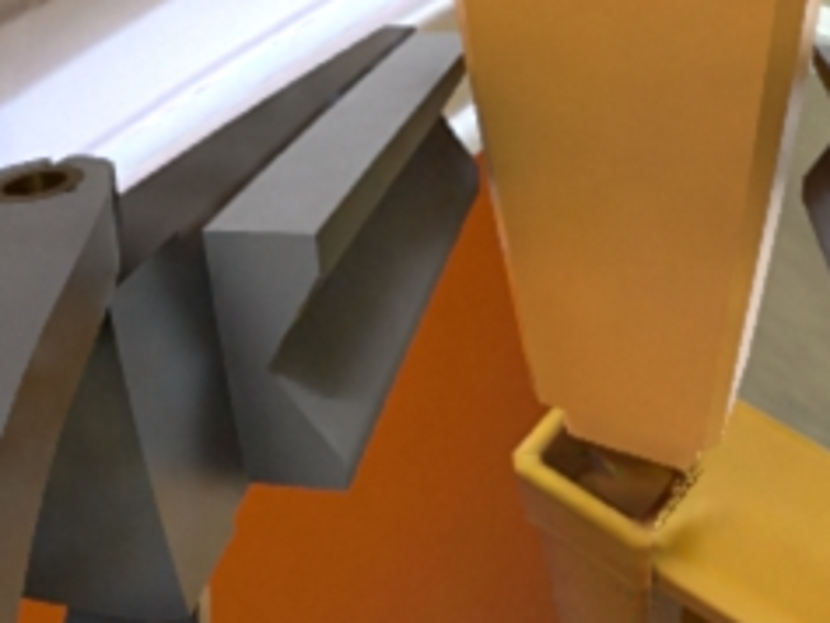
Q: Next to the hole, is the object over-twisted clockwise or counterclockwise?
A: counterclockwise

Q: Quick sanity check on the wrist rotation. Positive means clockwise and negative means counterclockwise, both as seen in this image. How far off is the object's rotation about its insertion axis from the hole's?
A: -17°

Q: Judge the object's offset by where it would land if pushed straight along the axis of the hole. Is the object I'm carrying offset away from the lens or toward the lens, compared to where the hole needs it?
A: It's offset toward the lens.

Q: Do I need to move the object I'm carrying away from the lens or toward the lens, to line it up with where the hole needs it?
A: I need to move it away from the lens.

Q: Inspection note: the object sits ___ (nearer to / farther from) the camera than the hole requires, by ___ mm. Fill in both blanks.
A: Nearer to, 4.4 mm

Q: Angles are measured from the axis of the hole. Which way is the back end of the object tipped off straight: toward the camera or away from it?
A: The back end is tipped toward the camera.

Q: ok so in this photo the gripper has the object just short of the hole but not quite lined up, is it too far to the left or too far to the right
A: too far to the right

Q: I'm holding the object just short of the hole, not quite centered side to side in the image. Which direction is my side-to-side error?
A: Rightward.
